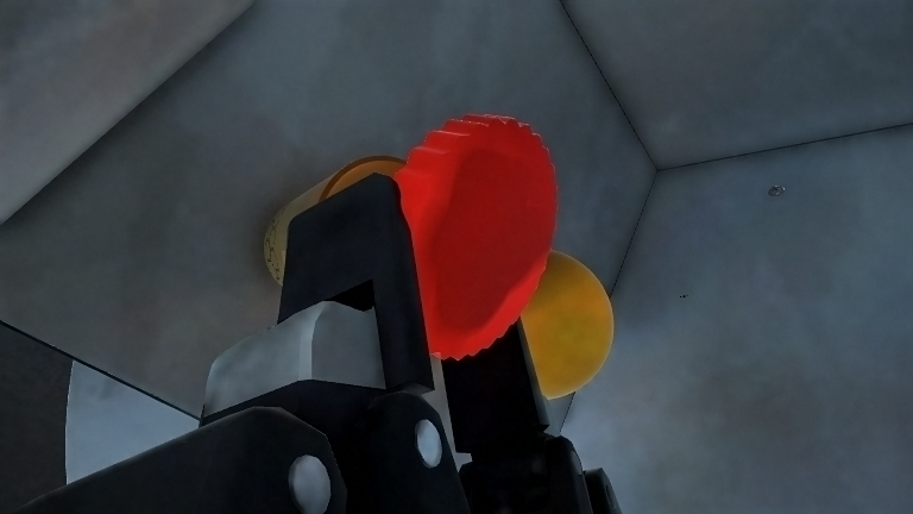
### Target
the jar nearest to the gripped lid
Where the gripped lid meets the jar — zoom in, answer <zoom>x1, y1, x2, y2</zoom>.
<zoom>310, 0, 710, 400</zoom>
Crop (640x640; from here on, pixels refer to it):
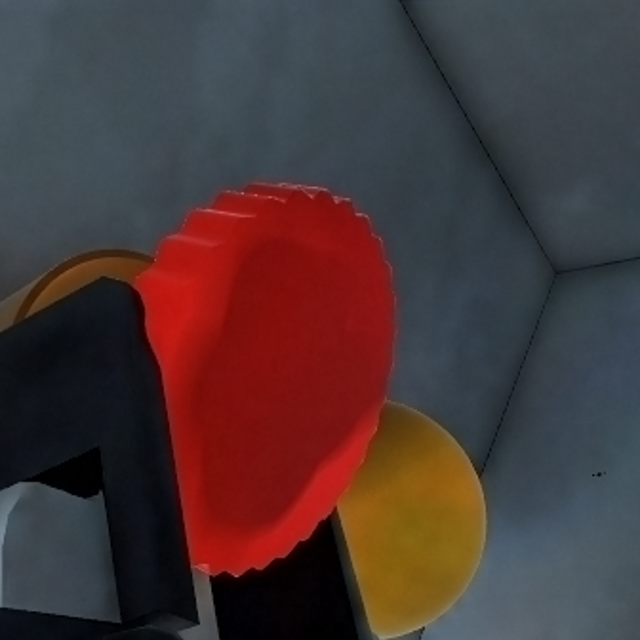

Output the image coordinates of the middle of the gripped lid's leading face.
(248, 378)

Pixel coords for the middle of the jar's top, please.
(132, 381)

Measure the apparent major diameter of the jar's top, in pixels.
267

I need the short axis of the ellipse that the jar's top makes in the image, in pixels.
227

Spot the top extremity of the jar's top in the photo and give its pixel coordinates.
(116, 247)

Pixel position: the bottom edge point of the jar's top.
(149, 512)

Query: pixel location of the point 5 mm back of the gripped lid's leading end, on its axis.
(277, 388)

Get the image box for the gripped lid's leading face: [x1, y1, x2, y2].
[98, 182, 354, 554]

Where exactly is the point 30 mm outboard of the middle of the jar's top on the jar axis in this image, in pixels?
(248, 366)

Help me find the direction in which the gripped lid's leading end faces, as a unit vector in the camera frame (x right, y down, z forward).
[-0.74, -0.27, 0.62]

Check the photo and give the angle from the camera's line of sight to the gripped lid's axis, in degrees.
52

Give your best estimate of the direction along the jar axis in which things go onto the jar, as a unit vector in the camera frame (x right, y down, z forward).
[-0.64, 0.04, 0.77]

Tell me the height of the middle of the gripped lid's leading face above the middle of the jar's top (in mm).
32

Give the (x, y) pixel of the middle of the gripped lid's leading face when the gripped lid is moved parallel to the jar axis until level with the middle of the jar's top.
(121, 392)

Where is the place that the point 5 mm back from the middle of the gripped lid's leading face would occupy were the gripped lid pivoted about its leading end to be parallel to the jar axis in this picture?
(273, 375)

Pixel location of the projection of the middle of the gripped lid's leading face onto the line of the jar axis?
(260, 364)

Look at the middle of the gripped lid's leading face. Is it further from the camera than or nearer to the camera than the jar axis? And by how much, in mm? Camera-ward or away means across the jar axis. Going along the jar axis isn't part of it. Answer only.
3 mm nearer

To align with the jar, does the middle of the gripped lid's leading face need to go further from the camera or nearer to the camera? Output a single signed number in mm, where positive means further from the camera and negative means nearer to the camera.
3

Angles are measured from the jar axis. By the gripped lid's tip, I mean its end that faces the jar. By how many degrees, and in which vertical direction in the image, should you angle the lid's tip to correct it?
19° down

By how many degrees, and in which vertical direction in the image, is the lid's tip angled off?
19° up

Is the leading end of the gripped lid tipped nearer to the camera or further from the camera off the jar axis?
Nearer

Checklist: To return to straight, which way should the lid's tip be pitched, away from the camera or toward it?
The tip should be pitched 8° away from the camera.
